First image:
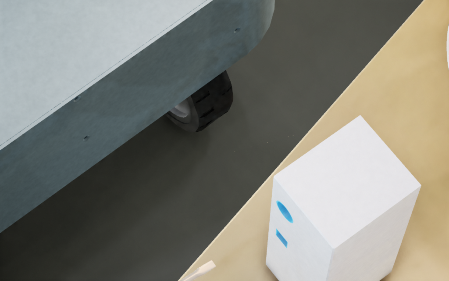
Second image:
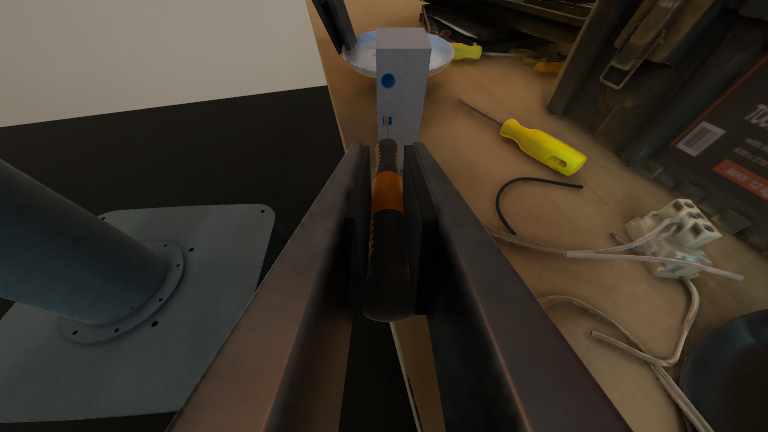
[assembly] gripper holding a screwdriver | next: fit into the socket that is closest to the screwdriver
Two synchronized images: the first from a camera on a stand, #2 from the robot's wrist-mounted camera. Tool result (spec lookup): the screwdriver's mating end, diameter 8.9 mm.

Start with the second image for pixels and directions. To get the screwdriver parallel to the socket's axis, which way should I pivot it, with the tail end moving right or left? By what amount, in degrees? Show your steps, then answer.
Leading end at (386, 116)
50 mm back along its center line: (387, 156)
If it were straight, that would be at (389, 166)
The difference has a component of 1.0 px left
At about 1.86 px/mm, that's 1.0 / 1.86 = 0.5 mm
Its tail end leans asin(0.5 / 50) = 1° that way, so its leading end points right
So: 1° right
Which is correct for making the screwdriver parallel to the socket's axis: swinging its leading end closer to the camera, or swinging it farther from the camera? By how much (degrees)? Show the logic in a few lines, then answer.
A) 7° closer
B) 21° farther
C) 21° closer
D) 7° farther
If it were straight, the screwdriver would be seen about 30° from end-on
It's seen about 23° from end-on
Its tail end leans 30 - 23 = 7° closer to the camera, so its leading end points farther from the camera
So: A
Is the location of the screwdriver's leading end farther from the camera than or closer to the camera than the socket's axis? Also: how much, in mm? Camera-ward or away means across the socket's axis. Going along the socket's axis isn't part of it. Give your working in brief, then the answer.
The second image: leading end at (386, 116), socket at (388, 81)
The first image: leading end at (213, 263), socket at (284, 211)
Let g be the gap along the axis, d the offset away from the second image's camera, and s the offset to the right in the second image
s ≈ -2.7 mm
In the second image it looks 20.8 mm out along the axis: 0.39 g + 0.92 d + 0.02 s = 20.8
In the first image it looks 35.2 mm out along the axis: 0.97 g + 0.23 d - 0.08 s = 35.2
Solving: g = 34.1 mm, d = 8.2 mm
So: 8.2 mm farther
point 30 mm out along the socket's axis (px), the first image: (225, 254)
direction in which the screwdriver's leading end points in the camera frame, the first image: [0.80, -0.48, 0.35]
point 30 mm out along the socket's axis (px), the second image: (389, 101)
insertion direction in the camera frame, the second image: [-0.02, -0.79, 0.61]
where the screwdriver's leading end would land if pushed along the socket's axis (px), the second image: (385, 92)
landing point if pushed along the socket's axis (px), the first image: (280, 215)
